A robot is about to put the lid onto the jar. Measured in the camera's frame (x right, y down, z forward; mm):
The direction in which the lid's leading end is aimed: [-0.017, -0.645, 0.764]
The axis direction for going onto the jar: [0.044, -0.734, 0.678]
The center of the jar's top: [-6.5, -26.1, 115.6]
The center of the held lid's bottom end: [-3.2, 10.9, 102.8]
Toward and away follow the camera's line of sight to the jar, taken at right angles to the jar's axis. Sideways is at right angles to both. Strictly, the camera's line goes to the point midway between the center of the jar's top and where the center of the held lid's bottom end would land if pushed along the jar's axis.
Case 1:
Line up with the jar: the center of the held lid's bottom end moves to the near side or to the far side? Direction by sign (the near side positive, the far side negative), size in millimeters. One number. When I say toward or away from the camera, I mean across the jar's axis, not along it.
15.1

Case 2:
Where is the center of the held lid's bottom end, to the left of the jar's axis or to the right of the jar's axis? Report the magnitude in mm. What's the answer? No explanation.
Right, 6.6 mm

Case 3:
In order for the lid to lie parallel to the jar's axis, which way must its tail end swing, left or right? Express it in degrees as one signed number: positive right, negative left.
-3

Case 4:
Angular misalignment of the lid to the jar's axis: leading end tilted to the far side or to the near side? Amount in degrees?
Far side, 7 degrees
